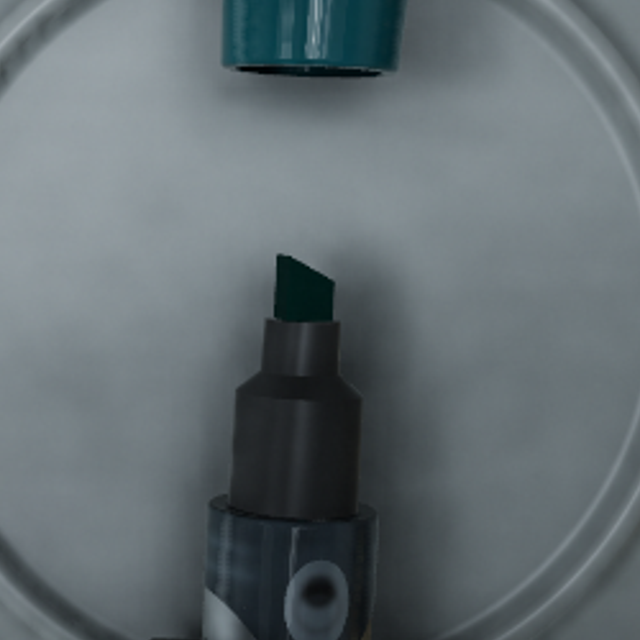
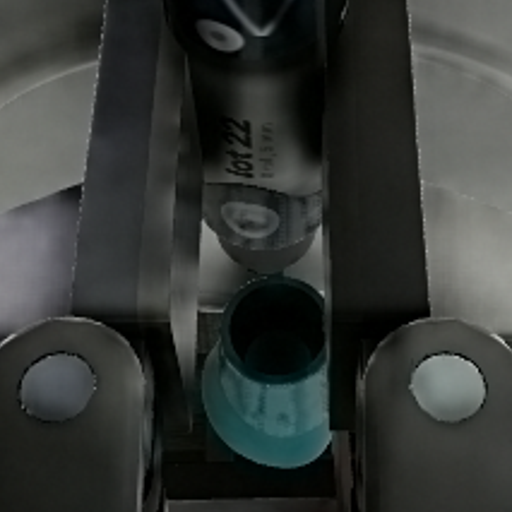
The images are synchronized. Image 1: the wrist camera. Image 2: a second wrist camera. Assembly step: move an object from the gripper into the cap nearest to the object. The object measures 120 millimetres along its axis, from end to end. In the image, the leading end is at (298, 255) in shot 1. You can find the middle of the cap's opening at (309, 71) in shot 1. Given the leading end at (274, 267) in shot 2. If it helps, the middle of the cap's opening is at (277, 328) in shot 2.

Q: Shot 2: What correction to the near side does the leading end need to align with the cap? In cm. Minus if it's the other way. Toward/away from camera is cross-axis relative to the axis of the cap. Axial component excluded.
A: +0.20
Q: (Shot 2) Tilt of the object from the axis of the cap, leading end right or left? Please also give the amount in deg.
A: 0°
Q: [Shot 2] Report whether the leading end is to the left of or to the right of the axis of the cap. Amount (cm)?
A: left, 0.04 cm
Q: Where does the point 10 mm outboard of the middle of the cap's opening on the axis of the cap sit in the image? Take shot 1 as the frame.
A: (302, 179)
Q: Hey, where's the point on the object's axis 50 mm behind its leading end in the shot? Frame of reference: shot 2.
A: (267, 64)
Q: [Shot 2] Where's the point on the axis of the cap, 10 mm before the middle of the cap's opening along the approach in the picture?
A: (277, 302)
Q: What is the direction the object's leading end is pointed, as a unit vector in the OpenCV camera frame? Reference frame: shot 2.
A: [-0.01, 0.48, 0.88]
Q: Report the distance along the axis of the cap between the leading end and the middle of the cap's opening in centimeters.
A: 1.71 cm
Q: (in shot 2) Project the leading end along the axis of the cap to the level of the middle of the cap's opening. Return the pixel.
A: (274, 315)
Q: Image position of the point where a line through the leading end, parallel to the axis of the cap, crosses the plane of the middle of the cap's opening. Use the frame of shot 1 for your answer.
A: (309, 72)
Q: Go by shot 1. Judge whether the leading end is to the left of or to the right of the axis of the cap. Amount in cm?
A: right, 0.01 cm
